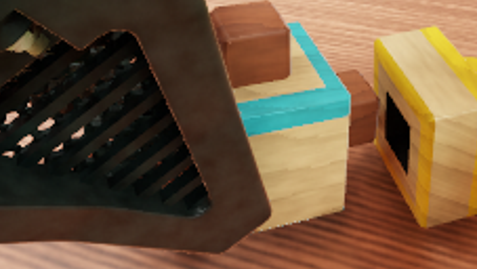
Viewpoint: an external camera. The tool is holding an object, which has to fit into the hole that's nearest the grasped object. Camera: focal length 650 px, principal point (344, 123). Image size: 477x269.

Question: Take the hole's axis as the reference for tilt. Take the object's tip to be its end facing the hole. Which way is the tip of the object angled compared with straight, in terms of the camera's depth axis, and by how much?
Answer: Away from the camera, 5°
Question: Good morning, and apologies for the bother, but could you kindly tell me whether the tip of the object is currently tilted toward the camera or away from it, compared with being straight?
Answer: Away
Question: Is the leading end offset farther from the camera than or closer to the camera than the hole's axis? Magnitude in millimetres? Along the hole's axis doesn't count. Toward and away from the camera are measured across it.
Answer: farther, 6.7 mm
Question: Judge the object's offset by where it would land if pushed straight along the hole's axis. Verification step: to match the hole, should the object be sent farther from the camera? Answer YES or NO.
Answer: NO
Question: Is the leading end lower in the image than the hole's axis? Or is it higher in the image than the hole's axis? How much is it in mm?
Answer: higher, 7.5 mm
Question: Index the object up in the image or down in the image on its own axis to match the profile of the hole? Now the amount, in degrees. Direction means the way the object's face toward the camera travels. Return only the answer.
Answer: down, 1°
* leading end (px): (368, 104)
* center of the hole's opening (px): (396, 133)
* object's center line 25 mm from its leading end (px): (263, 126)
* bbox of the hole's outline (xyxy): [384, 89, 410, 177]
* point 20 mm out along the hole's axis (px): (309, 153)
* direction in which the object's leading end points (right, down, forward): [0.93, -0.19, 0.32]
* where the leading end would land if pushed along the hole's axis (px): (380, 102)
